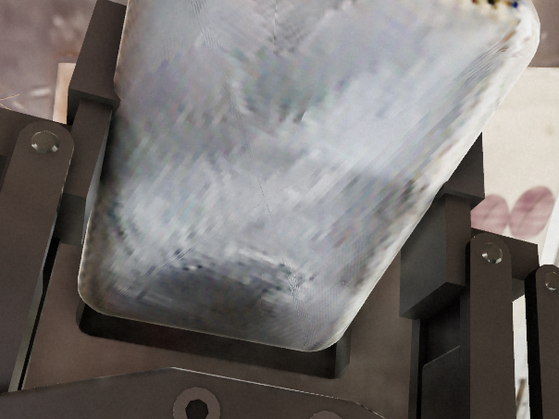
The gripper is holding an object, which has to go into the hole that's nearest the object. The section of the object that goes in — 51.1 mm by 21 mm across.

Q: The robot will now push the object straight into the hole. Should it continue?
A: Not yet. Swing the object's back end 12.4° nearer to the camera, pivoting on its leading end. Shift the object 2 mm to the right and 2 mm further from the camera. Then push it straight in.
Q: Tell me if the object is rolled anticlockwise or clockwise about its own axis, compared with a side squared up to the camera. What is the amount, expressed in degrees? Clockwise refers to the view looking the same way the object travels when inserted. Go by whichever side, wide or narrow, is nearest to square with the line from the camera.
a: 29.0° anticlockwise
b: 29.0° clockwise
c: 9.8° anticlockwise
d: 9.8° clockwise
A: c
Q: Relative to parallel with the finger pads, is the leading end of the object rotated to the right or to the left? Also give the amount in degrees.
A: Right, 2.3°
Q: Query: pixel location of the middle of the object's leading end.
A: (213, 297)
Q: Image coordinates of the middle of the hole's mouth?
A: (223, 299)
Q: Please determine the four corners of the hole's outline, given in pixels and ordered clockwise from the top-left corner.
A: (102, 218), (354, 270), (349, 382), (70, 332)
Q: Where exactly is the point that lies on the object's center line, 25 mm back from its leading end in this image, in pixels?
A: (241, 214)
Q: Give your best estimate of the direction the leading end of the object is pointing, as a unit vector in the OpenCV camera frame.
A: [-0.27, 0.67, 0.69]
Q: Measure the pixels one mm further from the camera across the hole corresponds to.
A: 4.4
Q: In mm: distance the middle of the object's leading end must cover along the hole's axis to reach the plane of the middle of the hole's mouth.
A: 3 mm
